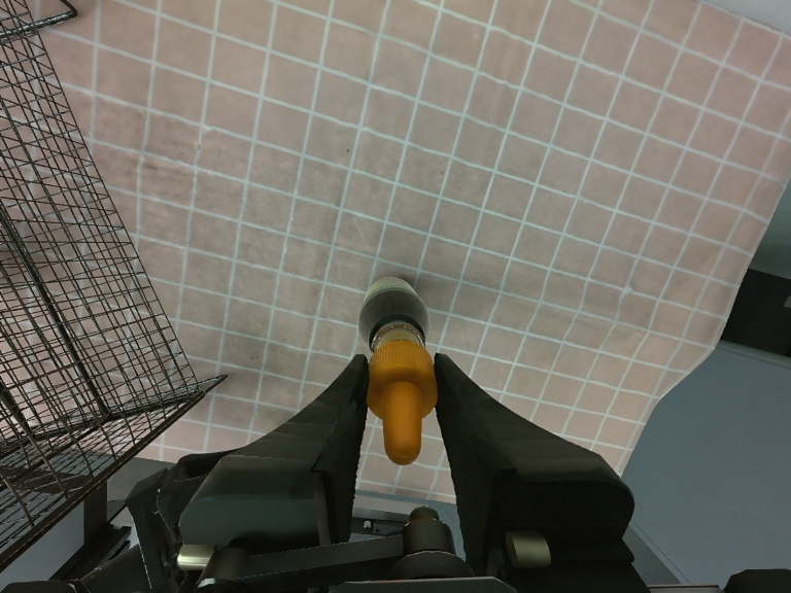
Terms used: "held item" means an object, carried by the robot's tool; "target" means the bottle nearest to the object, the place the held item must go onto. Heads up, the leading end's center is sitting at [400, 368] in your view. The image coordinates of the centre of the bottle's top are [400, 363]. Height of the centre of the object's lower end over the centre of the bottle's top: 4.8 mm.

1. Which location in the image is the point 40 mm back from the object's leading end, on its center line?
[403, 443]
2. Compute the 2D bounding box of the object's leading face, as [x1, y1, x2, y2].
[368, 339, 433, 394]
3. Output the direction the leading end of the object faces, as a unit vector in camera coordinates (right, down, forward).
[0.00, -0.33, 0.94]
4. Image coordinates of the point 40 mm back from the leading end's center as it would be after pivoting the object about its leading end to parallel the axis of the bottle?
[410, 427]
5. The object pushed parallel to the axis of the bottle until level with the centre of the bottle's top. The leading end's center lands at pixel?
[400, 363]
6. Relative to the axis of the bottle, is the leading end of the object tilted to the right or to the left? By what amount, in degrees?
right, 4 deg
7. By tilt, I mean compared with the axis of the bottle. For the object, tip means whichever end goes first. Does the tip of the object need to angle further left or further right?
Further left
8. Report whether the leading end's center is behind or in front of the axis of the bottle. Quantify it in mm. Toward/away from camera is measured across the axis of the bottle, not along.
behind, 0.2 mm
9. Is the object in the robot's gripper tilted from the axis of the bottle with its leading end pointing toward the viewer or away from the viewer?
toward
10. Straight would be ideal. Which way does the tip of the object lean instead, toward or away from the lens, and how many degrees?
Toward the lens, 8°
